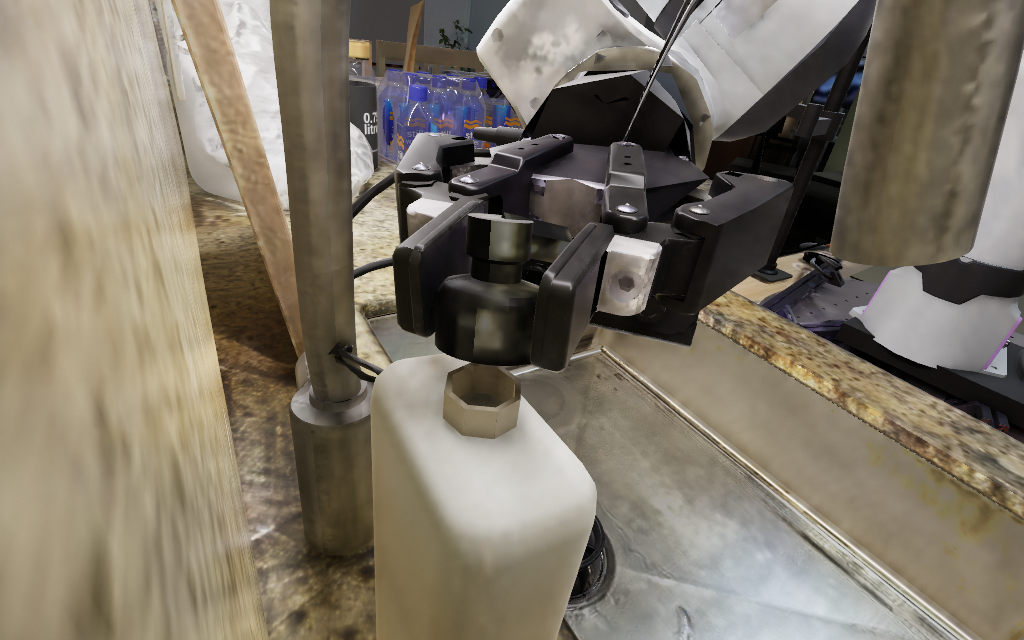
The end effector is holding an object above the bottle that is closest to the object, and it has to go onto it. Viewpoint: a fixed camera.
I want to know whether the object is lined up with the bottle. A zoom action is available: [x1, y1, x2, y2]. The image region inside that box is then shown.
[370, 160, 660, 450]
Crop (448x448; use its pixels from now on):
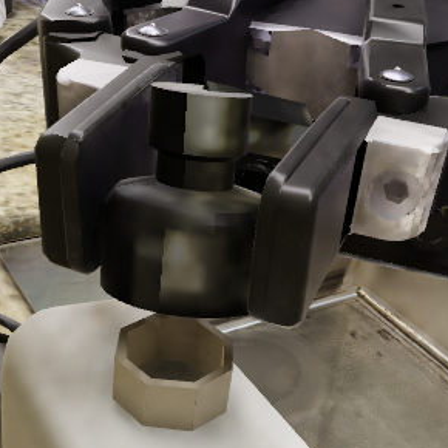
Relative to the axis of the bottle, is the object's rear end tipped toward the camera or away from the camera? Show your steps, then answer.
If it were straight, the object would be seen about 57° from end-on
It's seen about 68° from end-on
Its rear end leans 68 - 57 = 11° away from the camera, so its leading end points toward the camera
Final answer: Away
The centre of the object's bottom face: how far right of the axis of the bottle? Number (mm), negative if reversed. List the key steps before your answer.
Leading end at (184, 291), bottle at (175, 348)
Gap along the axis ≈ 11.1 mm
Pushed straight on, it lands at (178, 349)
Its miss has a component of 2.6 px right
Scale that way ≈ 6.27 px/mm
Offset = 2.6 / 6.27 = 0.4 mm
Final answer: 0.4
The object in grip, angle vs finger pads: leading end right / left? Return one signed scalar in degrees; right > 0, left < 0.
2
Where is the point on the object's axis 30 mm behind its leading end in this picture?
(201, 91)
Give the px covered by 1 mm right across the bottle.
6.3
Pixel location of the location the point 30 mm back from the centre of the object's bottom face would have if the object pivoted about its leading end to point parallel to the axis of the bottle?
(205, 102)
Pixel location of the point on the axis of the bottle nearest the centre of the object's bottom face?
(181, 290)
